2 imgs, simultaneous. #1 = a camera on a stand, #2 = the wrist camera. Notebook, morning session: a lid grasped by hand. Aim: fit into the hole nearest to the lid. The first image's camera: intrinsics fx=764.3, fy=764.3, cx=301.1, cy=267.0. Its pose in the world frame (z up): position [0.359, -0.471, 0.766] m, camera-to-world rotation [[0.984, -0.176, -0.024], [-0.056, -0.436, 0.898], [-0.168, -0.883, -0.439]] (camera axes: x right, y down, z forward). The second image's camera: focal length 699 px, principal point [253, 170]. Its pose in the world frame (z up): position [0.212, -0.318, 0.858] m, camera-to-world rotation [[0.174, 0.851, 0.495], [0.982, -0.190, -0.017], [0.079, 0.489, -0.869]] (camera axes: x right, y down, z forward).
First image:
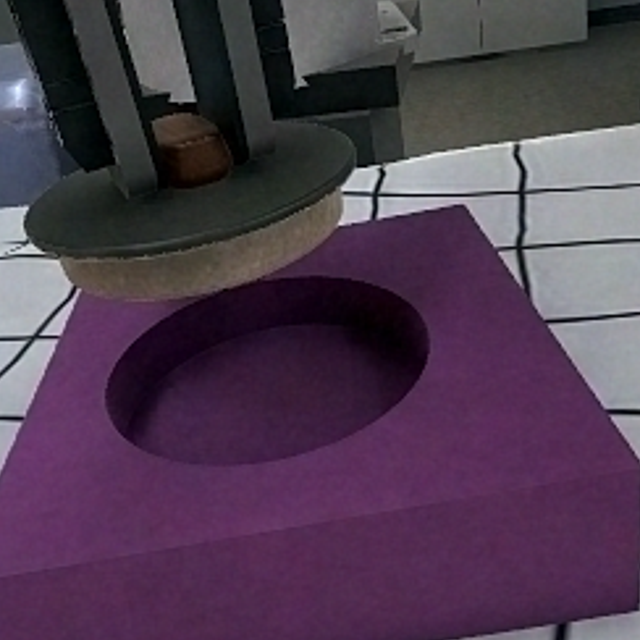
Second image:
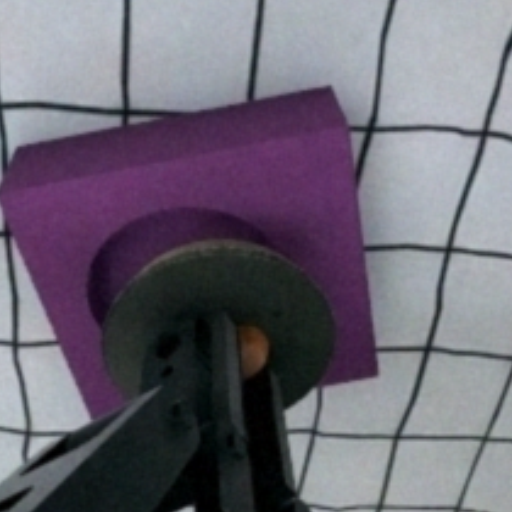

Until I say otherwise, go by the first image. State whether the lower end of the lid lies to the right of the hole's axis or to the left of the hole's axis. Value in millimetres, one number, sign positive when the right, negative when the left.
-5.8
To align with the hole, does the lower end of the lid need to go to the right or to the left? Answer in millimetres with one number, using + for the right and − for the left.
5.8
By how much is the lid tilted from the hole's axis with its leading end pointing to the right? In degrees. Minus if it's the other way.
0.5
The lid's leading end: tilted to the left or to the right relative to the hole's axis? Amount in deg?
0.5° right
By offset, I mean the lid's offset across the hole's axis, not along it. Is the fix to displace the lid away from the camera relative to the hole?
No
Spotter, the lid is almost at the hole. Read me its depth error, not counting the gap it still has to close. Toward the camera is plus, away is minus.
-10.8 mm
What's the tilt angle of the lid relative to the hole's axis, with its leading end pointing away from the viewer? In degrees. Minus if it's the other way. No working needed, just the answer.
-0.4
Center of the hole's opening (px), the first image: [266, 354]
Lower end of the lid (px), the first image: [205, 232]
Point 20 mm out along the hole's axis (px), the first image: [244, 260]
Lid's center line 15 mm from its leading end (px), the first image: [186, 157]
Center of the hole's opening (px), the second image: [188, 292]
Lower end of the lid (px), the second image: [218, 317]
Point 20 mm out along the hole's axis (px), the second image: [188, 337]
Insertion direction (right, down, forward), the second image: [-0.08, -0.49, 0.87]
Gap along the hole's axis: 22.4 mm
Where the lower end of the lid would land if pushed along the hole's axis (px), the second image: [215, 267]
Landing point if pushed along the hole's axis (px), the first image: [230, 333]
